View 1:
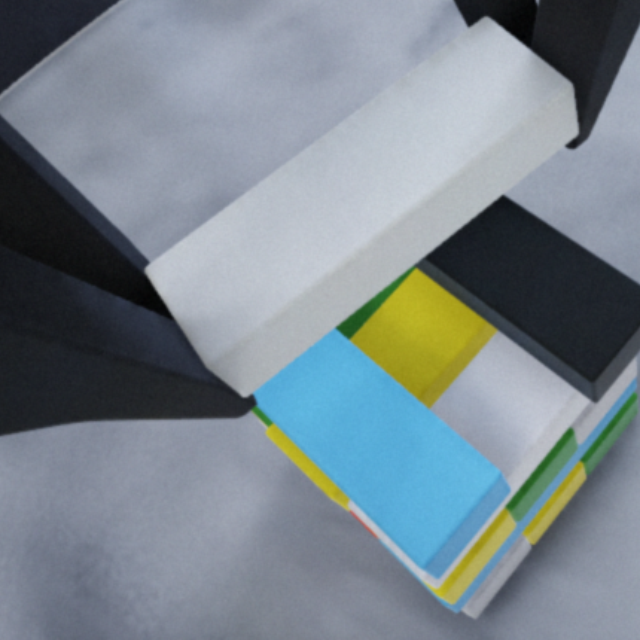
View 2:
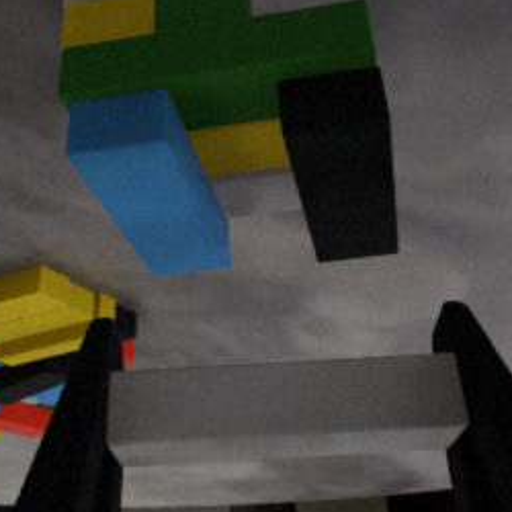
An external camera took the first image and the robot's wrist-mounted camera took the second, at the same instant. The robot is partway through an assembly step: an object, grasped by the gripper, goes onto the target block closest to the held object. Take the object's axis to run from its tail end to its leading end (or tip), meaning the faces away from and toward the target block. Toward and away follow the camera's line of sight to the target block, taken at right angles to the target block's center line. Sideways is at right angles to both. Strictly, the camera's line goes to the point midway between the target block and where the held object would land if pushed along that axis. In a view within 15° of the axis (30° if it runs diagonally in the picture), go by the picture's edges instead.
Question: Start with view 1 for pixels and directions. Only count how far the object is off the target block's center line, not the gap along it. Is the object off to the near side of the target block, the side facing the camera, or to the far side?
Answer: near

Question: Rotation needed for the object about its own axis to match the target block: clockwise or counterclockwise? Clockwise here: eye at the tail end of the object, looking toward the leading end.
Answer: Counterclockwise

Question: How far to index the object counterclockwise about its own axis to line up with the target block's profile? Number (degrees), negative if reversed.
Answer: 9

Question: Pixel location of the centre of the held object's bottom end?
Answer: [382, 219]

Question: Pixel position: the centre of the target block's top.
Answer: [413, 332]

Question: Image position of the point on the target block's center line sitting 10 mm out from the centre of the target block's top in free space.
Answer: [398, 307]

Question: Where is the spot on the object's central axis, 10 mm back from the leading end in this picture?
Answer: [359, 175]

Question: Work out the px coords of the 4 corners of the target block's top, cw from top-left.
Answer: [414, 266], [487, 322], [413, 405], [342, 342]

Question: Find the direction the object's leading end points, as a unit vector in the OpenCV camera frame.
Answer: [0.20, 0.51, 0.84]

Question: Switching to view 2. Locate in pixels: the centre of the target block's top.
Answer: [245, 150]

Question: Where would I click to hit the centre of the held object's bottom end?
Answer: [281, 376]

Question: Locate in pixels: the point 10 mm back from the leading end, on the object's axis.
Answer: [286, 446]

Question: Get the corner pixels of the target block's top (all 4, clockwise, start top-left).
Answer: [186, 133], [288, 118], [299, 166], [207, 178]

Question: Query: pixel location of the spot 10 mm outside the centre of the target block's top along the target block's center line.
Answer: [248, 200]

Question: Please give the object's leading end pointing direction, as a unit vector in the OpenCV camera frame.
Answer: [-0.05, -0.80, 0.60]

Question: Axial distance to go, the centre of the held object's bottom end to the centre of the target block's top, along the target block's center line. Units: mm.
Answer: 38.2 mm

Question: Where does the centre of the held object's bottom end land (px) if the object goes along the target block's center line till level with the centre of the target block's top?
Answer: [263, 161]

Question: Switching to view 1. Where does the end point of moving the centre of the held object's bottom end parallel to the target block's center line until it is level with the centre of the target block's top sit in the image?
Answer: [445, 337]

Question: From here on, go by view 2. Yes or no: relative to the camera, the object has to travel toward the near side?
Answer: Yes

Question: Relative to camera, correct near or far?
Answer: Near
